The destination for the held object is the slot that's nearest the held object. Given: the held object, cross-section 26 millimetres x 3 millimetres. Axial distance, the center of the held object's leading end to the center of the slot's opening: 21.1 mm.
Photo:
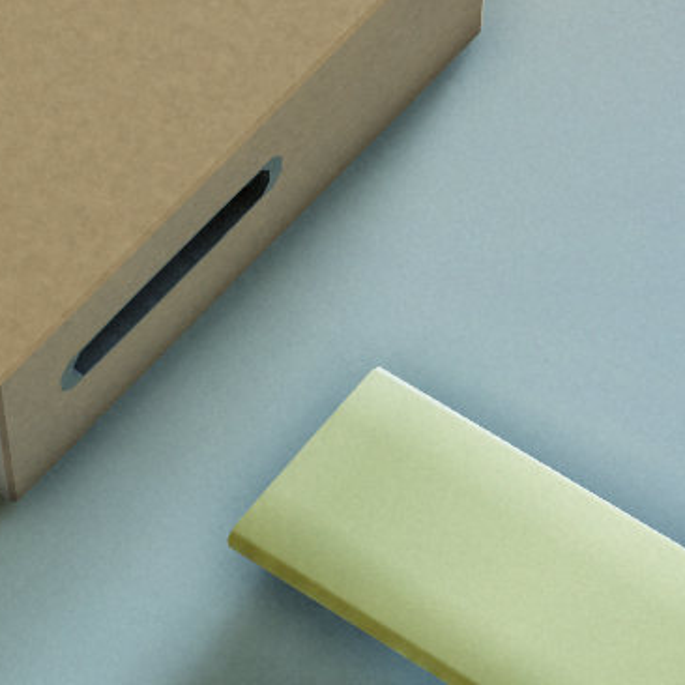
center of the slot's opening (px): [172, 272]
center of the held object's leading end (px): [304, 455]
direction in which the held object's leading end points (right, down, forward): [-0.76, -0.43, 0.49]
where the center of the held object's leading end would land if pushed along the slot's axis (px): [155, 330]
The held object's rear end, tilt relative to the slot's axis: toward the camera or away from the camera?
toward
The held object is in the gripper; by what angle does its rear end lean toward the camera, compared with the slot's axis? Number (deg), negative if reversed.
+9
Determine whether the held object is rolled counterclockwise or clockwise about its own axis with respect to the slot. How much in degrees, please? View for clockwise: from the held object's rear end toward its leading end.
clockwise, 5 degrees
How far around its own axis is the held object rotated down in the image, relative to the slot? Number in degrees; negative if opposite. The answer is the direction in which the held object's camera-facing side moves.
-5
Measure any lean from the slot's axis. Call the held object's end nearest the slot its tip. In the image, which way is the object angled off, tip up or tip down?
Tip down
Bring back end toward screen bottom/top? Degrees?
Toward screen bottom, 8°
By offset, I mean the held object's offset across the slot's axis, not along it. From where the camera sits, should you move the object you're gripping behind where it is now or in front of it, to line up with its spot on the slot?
In front
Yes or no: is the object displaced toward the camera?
No
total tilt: 12 degrees
